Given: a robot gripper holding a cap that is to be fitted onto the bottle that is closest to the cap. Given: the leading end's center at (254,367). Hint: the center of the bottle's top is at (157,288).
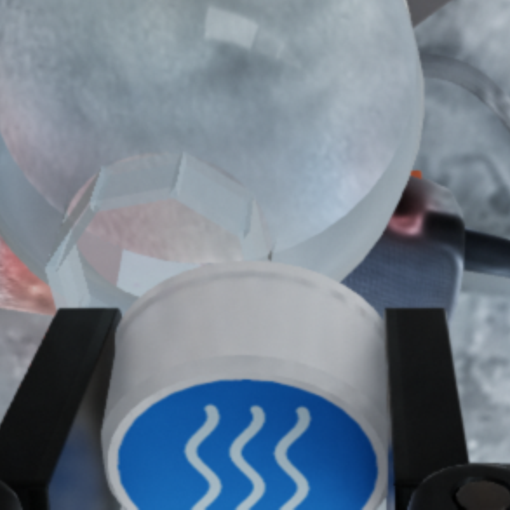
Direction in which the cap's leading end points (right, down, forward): [0.01, -0.54, 0.84]
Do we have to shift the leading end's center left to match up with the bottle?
Yes
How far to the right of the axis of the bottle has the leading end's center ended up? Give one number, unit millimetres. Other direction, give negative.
+12.2
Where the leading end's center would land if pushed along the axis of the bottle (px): (258,315)
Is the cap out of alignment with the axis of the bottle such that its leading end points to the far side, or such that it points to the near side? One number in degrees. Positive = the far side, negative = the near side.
-15
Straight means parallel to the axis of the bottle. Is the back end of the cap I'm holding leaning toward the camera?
No.
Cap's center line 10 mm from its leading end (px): (248,439)
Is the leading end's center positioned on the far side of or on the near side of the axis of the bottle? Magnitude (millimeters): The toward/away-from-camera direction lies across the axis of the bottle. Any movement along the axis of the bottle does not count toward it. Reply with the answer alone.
1.7 mm to the far side
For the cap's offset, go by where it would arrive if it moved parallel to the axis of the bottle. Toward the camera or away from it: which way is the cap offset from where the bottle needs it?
Away
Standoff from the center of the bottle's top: 11.4 mm
